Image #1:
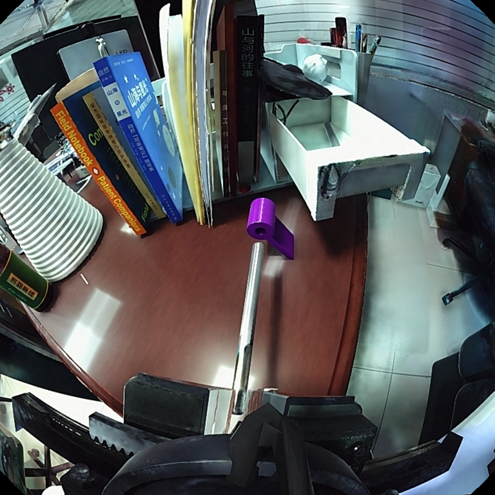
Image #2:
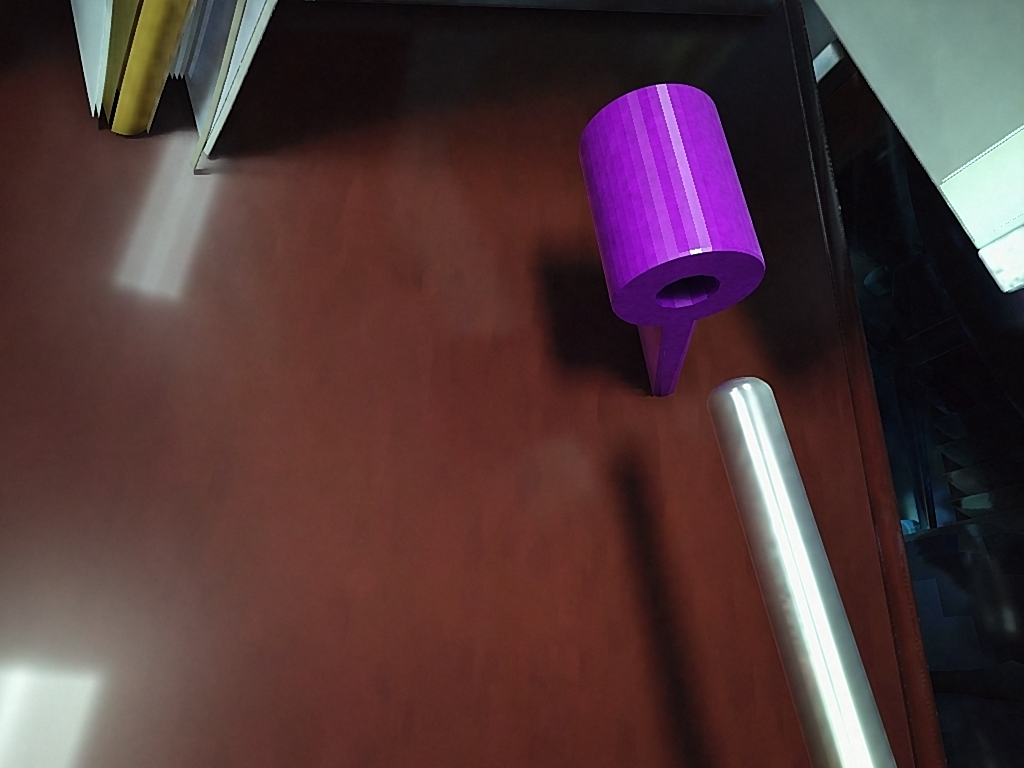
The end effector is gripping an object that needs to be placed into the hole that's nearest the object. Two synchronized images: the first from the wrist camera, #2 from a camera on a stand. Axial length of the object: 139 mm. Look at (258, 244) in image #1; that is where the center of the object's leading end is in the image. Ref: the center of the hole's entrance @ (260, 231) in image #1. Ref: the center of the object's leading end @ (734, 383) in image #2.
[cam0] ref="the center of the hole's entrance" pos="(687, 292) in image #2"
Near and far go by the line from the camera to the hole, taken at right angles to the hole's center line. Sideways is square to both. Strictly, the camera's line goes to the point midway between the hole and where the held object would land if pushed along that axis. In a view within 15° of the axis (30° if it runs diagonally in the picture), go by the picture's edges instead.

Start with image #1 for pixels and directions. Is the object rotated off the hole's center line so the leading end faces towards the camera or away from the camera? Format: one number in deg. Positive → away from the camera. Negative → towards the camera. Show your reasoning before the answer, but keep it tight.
If it were straight, the object would be seen about 53° from end-on
It's seen about 51° from end-on
Its tail end leans 53 - 51 = 2° towards the camera, so its leading end points away from the camera
Answer: 2

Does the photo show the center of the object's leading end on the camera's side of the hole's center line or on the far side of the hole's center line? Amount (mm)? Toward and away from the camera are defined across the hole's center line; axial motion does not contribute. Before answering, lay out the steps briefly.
Image #1: leading end at (258, 244), hole at (260, 231)
Image #2: leading end at (734, 383), hole at (687, 292)
Let g be the gap along the axis, d the offset away from image #1's camera, and s the offset to the right in image #1
s ≈ 0.0 mm
In image #1 it looks 11.5 mm out along the axis: 0.76 g + 0.65 d = 11.5
In image #2 it looks 3.3 mm across the axis (right is positive): -0.82 d + 0.57 s = 3.3
Solving: g = 18.6 mm, d = -4.0 mm
Answer: Camera's side, 4.0 mm

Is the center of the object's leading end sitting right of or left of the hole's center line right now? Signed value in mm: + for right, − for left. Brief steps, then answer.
Leading end at (258, 244), hole at (260, 231)
Gap along the axis ≈ 18.6 mm
Pushed straight in, it lands at (260, 228)
Its miss has a component of 0.0 px right
Scale that way ≈ 1.06 px/mm
Offset = 0.0 / 1.06 = 0.0 mm
Answer: 0.0

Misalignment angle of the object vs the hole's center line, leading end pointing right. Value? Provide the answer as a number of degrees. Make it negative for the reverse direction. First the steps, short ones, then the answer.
Leading end at (258, 244)
50 mm back along its center line: (252, 295)
If it were straight, that would be at (251, 295)
The difference has a component of 0.3 px right
At about 1.31 px/mm, that's 0.3 / 1.31 = 0.2 mm
Its tail end leans asin(0.2 / 50) = 0° that way
Answer: 0

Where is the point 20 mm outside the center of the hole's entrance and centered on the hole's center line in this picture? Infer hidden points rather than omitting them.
(258, 248)

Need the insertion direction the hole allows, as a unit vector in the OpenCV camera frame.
[0.13, -0.80, 0.59]

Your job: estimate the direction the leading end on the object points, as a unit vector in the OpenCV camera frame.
[0.12, -0.78, 0.62]

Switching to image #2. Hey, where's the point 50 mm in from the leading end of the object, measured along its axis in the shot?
(843, 735)

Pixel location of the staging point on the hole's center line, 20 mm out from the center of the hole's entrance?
(715, 400)

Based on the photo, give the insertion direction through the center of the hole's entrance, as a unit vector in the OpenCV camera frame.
[-0.14, -0.92, 0.36]

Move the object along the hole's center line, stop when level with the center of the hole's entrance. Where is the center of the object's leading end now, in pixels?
(705, 280)

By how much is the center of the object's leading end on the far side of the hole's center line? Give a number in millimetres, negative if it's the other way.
-2.2

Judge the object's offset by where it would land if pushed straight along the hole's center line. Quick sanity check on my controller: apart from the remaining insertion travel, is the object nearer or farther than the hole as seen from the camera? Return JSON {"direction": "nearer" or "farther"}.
{"direction": "nearer"}

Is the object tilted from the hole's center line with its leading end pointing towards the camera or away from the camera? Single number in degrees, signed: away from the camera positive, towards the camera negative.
1
